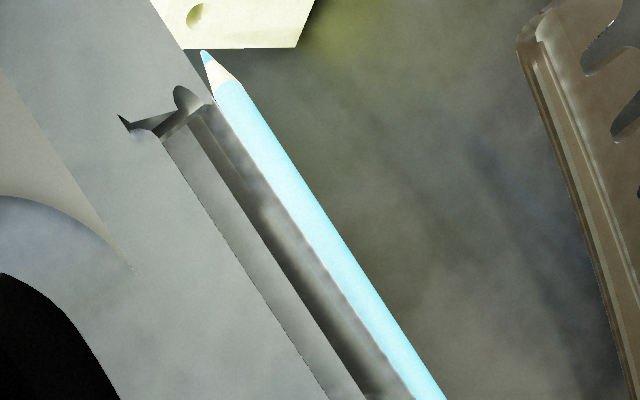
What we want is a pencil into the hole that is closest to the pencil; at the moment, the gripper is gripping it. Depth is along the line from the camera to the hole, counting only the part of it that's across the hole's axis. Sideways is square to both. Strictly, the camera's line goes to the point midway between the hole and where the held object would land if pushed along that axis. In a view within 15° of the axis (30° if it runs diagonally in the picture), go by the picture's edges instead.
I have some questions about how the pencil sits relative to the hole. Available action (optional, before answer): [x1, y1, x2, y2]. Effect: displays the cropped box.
[120, 0, 320, 200]
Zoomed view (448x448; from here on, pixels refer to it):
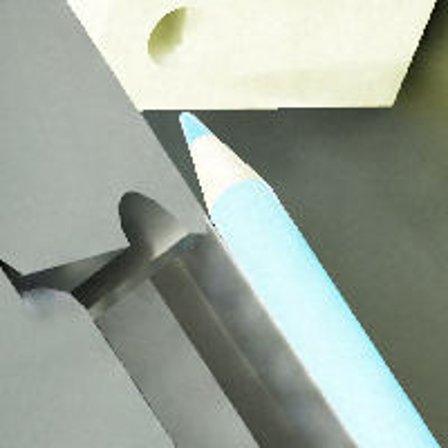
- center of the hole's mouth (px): x=178, y=37
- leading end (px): x=184, y=114
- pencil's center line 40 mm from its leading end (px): x=351, y=378
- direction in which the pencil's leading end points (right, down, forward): [-0.49, -0.74, 0.46]
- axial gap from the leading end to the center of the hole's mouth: 5.9 mm
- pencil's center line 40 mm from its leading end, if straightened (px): x=397, y=340

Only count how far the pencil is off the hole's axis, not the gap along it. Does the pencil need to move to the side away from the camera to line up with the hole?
No

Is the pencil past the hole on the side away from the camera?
Yes

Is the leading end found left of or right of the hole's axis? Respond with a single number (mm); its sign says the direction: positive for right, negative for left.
-5.4

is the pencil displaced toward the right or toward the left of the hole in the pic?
toward the left
